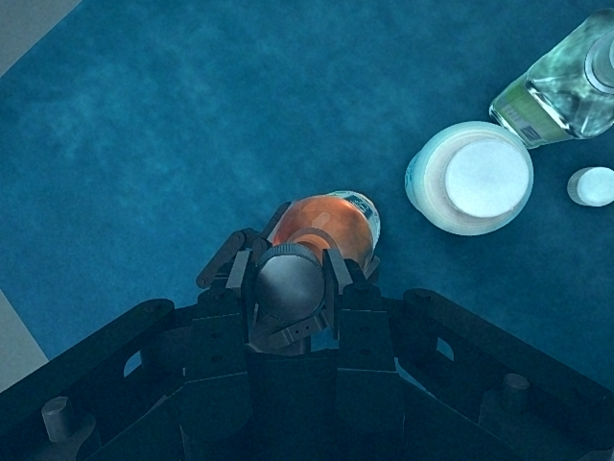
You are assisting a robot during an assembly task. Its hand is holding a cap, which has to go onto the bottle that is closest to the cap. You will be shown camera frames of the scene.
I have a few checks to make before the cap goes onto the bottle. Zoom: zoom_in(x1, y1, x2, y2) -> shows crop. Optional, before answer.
zoom_in(230, 210, 340, 320)
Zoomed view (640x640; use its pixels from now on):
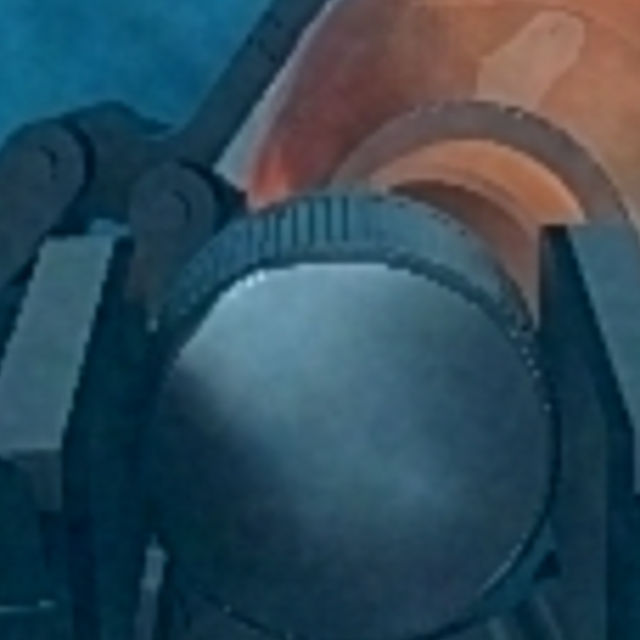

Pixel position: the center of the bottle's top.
(430, 303)

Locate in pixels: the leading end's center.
(345, 379)

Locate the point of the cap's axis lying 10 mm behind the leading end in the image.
(347, 421)

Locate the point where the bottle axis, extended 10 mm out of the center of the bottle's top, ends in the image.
(403, 327)

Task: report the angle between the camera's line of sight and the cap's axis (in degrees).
17

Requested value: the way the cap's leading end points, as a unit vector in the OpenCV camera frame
[-0.06, -0.19, 0.98]

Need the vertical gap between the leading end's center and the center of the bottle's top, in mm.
29

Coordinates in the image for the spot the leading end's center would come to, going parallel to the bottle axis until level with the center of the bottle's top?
(431, 302)

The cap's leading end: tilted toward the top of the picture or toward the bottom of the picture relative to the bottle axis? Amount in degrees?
4° up

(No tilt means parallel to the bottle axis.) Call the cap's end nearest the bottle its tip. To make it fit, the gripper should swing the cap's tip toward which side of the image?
Right

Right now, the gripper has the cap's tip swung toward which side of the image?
Left
